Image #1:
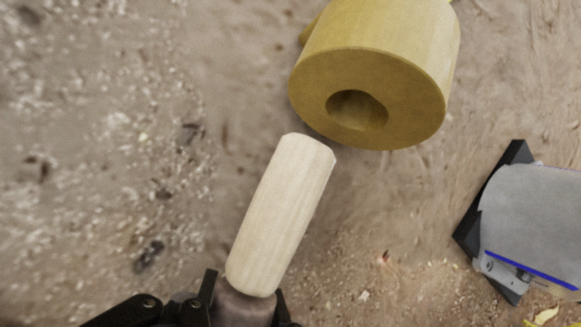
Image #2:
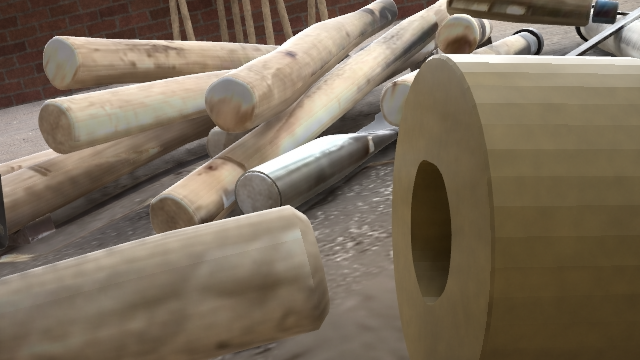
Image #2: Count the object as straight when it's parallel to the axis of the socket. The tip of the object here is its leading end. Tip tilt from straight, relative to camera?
3.0° away from the camera.
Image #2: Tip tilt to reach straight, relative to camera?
3.0° toward the camera.
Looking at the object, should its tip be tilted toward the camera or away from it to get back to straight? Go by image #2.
toward
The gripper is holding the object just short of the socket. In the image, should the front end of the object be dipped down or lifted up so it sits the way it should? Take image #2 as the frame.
down
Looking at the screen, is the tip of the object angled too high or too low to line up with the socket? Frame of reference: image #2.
Too high
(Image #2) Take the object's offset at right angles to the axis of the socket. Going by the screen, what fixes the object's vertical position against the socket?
Bring it higher
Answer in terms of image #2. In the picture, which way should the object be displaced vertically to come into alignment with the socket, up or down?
Up
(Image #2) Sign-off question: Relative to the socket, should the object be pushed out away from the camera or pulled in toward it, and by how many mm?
In toward the camera, 18.8 mm
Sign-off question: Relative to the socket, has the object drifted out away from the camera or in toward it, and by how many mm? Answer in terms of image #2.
Out away from the camera, 18.8 mm
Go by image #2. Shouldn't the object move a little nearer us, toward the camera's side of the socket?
Yes
